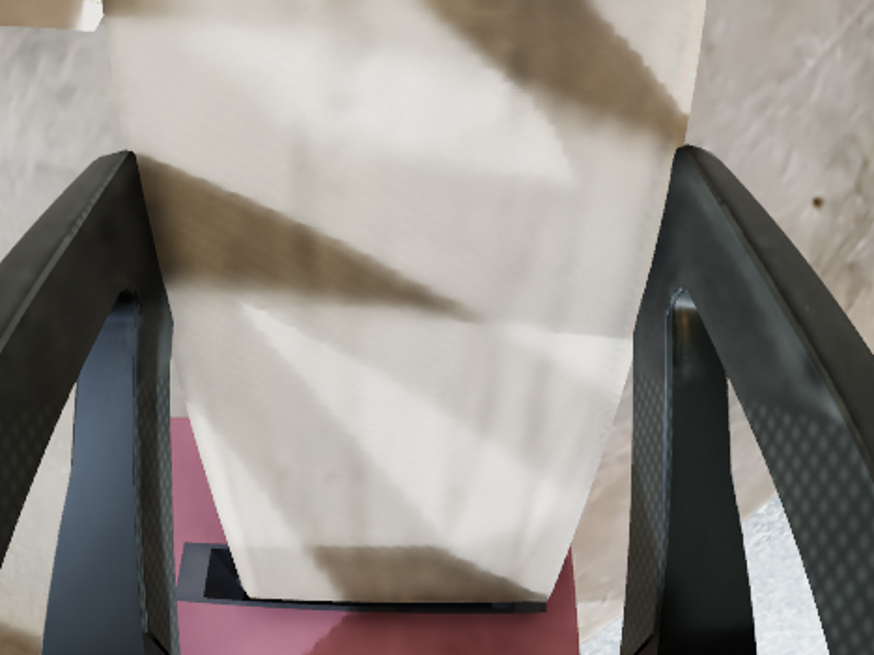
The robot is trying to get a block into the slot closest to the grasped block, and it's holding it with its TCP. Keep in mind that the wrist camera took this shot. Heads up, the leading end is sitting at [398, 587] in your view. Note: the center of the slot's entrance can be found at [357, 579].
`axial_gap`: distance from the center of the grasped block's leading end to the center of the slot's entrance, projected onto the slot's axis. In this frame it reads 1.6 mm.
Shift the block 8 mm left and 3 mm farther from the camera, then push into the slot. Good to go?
No. Tilt the block's tail end 3° left and 16° closer to the camera, pivoting on its leading end. Then make that move, and push it straight in.
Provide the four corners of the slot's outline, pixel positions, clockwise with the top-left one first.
[210, 548], [513, 555], [515, 607], [203, 598]
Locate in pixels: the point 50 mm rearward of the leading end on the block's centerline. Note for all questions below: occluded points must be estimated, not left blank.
[403, 365]
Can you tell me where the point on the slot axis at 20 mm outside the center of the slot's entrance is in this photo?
[349, 541]
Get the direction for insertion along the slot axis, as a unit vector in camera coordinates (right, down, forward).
[0.04, 0.51, 0.86]
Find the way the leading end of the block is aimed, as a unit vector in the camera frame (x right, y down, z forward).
[0.02, 0.73, 0.68]
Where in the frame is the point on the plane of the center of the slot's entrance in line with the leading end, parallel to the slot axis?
[398, 590]
